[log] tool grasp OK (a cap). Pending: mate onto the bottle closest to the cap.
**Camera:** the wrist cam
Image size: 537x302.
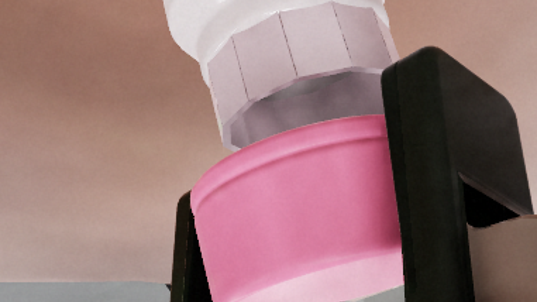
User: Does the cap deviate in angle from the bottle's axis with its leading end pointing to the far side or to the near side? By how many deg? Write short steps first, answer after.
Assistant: Leading end at (310, 168)
10 mm back along its center line: (327, 228)
If it were straight, that would be at (327, 227)
The difference has a component of 0.2 px to the far side
At about 1.57 px/mm, that's 0.2 / 1.57 = 0.1 mm
Its tail end leans asin(0.1 / 10) = 1° that way, so its leading end points to the near side
Final answer: Near side, 1°
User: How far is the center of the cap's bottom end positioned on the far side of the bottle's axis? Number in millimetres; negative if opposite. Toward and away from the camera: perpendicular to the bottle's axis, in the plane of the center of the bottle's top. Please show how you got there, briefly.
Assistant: Leading end at (310, 168), bottle at (314, 117)
Gap along the axis ≈ 11.2 mm
Pushed straight on, it lands at (293, 106)
Its miss has a component of 16.8 px to the near side
Scale that way ≈ 2.34 px/mm
Offset = 16.8 / 2.34 = 7.2 mm
Final answer: -7.2
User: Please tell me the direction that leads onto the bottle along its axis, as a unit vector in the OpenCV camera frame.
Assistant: [-0.23, -0.89, 0.39]
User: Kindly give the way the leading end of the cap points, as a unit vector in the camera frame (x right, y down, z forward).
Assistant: [-0.22, -0.90, 0.38]
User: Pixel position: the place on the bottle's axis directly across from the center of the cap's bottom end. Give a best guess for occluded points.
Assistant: (332, 176)
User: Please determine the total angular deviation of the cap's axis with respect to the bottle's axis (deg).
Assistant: 1°
